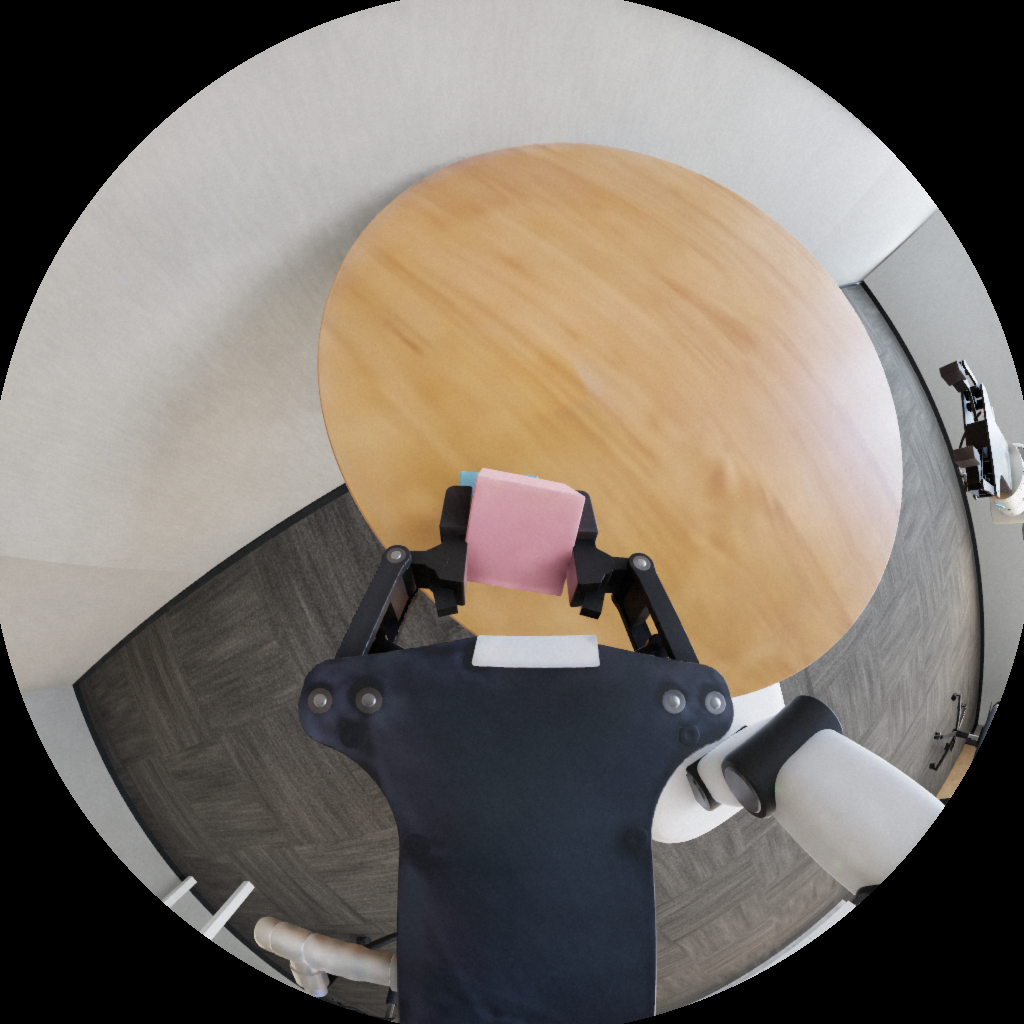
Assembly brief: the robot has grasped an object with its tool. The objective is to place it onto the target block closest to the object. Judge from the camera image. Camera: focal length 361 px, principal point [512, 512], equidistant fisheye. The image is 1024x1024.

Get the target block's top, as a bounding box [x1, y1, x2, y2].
[453, 470, 538, 554]

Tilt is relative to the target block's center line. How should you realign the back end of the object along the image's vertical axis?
Tilt it up

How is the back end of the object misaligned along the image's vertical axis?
Tilted down

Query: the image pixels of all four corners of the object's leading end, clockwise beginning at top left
[481, 467], [565, 483], [547, 563], [466, 549]

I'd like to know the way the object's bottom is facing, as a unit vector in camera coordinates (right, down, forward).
[-0.04, -0.19, 0.98]

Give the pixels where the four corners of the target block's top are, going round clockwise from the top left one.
[459, 470], [538, 475], [535, 554], [453, 549]

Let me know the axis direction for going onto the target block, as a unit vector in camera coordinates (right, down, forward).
[-0.04, 0.16, 0.99]

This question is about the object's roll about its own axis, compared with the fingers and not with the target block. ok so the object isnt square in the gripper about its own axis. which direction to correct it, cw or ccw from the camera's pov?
ccw

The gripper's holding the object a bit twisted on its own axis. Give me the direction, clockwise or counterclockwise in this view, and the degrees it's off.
Clockwise, 8°

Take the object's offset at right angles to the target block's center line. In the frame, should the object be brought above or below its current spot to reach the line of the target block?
Above

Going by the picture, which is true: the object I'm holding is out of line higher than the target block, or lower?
lower

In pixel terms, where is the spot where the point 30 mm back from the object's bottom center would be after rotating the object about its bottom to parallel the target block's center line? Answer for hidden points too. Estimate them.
[521, 500]

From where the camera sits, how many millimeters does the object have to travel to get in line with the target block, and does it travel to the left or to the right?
6.7 mm, to the left

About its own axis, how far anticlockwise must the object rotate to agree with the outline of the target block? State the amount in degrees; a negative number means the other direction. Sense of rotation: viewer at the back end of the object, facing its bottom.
7

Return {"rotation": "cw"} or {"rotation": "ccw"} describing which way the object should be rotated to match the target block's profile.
{"rotation": "ccw"}

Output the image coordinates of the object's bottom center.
[515, 517]

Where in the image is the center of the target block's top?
[496, 511]

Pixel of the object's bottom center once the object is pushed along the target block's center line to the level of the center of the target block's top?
[514, 519]

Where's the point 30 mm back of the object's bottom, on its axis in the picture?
[521, 539]
